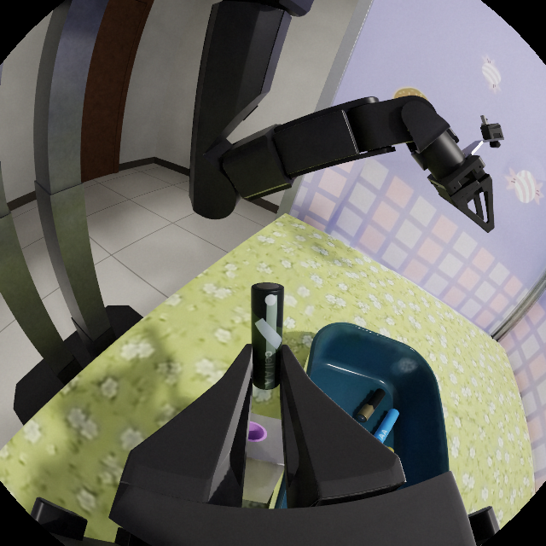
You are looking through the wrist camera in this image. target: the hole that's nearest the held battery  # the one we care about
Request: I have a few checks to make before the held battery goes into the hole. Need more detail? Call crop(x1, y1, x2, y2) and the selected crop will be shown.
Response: crop(180, 290, 410, 520)
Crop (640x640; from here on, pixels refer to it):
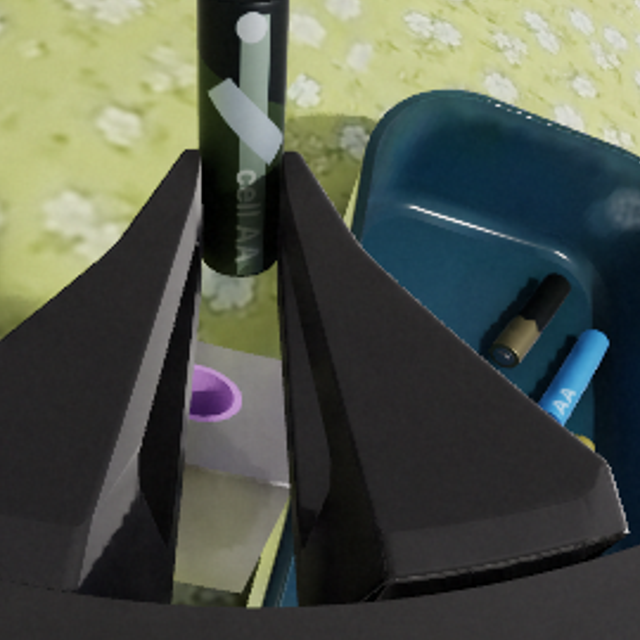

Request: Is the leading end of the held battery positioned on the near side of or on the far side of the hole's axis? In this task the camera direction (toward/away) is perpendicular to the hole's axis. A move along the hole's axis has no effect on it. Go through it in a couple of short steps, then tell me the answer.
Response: Leading end at (239, 260), hole at (195, 391)
Gap along the axis ≈ 36.1 mm
Pushed straight in, it lands at (194, 407)
Its miss has a component of 15.9 px to the near side
Scale that way ≈ 2.88 px/mm
Offset = 15.9 / 2.88 = 5.5 mm
Final answer: Near side

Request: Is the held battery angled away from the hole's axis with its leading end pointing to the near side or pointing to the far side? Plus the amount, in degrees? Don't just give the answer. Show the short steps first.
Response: If it were straight, the held battery would be seen about 64° from end-on
It's seen about 51° from end-on
Its tail end leans 64 - 51 = 13° to the near side, so its leading end points to the far side
Final answer: Far side, 13 degrees

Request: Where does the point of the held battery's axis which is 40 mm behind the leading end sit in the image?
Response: (242, 54)

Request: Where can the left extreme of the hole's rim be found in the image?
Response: (157, 379)

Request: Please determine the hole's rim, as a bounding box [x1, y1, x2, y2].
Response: [156, 367, 234, 416]

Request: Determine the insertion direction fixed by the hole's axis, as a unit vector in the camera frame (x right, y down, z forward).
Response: [-0.25, 0.97, -0.01]

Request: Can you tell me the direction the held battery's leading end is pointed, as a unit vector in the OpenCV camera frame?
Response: [-0.02, 0.98, 0.21]

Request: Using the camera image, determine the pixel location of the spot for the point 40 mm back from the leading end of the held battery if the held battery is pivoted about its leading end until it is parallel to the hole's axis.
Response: (299, 48)
